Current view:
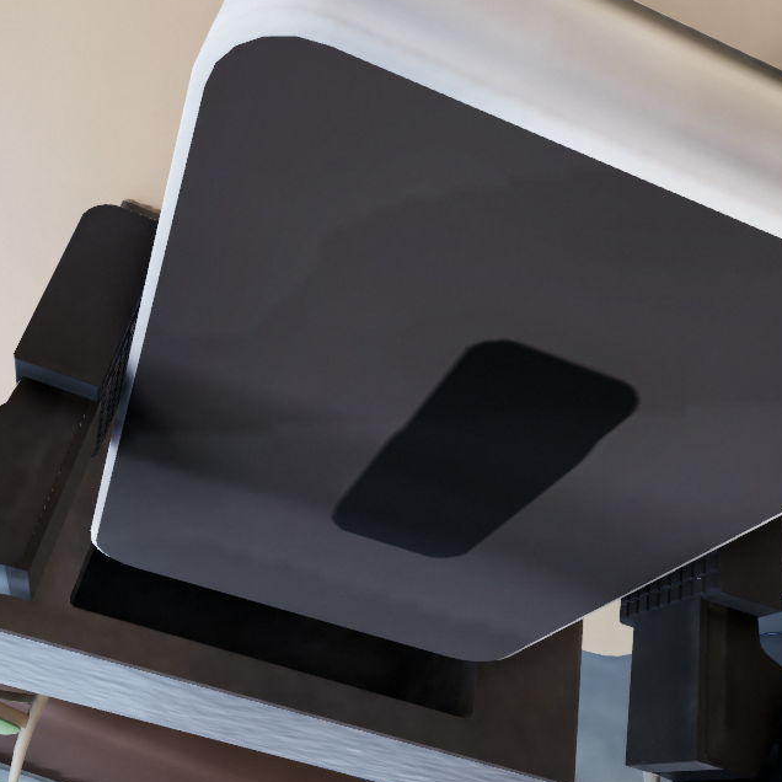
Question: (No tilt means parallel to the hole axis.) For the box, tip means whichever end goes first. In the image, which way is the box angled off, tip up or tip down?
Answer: Tip down
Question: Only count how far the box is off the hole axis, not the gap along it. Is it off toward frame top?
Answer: Yes
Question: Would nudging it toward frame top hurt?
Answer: Yes
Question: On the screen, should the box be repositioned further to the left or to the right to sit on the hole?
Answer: It should be repositioned further to the right.
